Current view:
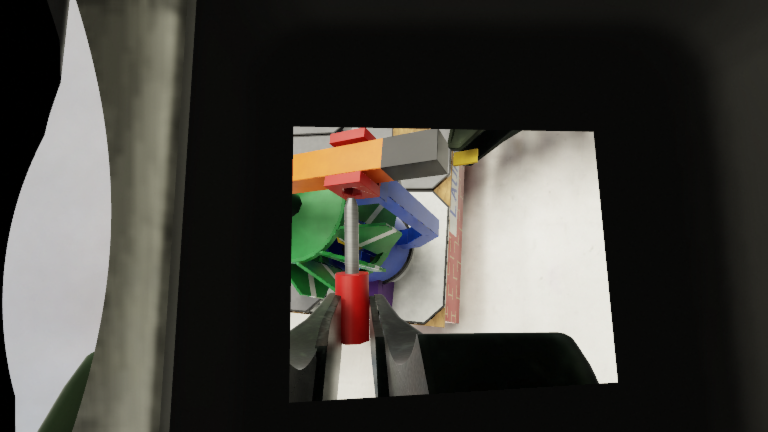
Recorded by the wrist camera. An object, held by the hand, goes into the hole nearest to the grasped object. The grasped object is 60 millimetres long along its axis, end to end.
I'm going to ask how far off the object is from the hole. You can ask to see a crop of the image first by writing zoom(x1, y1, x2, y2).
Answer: zoom(290, 160, 400, 270)
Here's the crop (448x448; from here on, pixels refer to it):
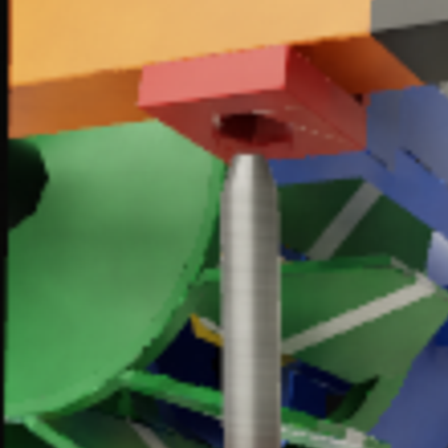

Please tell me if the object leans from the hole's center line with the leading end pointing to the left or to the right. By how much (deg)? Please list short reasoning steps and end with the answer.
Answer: Leading end at [249, 154]
30 mm back along its center line: [252, 441]
If it were straight, that would be at [219, 438]
The difference has a component of 34.1 px to the right
At about 9.86 px/mm, that's 34.1 / 9.86 = 3.5 mm
Its back end leans asin(3.5 / 30) = 7° that way, so its leading end points to the left
Answer: left, 7°

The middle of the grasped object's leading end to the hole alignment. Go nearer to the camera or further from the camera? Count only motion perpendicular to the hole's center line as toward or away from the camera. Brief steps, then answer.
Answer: Leading end at [249, 154], hole at [252, 129]
Gap along the axis ≈ 3.9 mm
Pushed straight in, it lands at [252, 120]
Its miss has a component of 9.4 px nearer to the camera
Scale that way ≈ 3.33 px/mm
Offset = 9.4 / 3.33 = 2.8 mm
Answer: further

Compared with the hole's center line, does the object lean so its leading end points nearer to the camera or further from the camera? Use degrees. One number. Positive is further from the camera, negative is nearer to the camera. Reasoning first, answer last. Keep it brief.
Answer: If it were straight, the object would be seen about 70° from end-on
It's seen about 86° from end-on
Its back end leans 86 - 70 = 16° further from the camera, so its leading end points nearer to the camera
Answer: -16
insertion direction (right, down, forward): [0.07, -0.95, 0.30]
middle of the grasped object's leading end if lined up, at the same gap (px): [248, 163]
